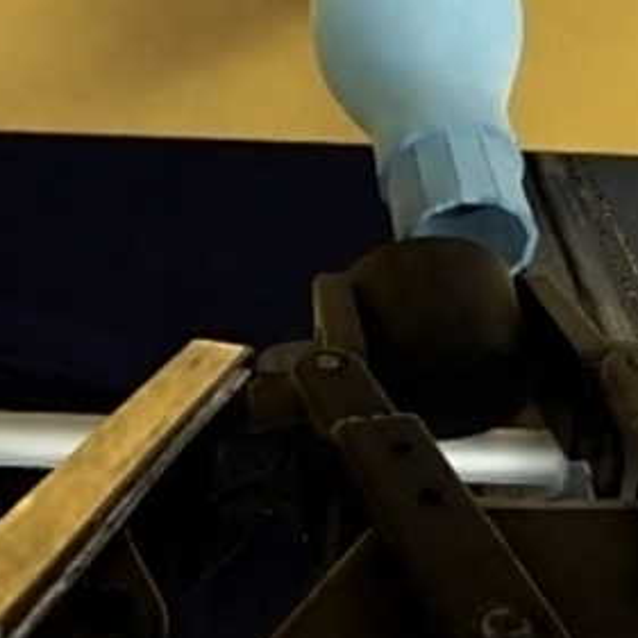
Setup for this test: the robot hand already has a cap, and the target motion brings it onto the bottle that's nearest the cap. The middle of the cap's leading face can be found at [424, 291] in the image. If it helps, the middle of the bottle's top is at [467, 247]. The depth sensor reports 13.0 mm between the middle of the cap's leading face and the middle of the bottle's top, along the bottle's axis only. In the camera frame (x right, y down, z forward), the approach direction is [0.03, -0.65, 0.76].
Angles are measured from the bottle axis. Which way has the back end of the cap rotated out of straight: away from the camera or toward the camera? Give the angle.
Away from the camera, 4.1°
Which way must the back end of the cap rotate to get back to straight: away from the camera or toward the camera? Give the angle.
Toward the camera, 4.1°
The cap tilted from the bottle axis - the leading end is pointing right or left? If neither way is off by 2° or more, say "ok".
ok
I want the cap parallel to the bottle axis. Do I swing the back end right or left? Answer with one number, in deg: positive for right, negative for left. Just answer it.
0.8
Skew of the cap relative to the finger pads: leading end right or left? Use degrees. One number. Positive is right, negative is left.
0.1
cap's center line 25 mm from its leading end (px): [441, 390]
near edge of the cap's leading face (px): [409, 236]
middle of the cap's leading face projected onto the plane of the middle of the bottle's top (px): [416, 250]
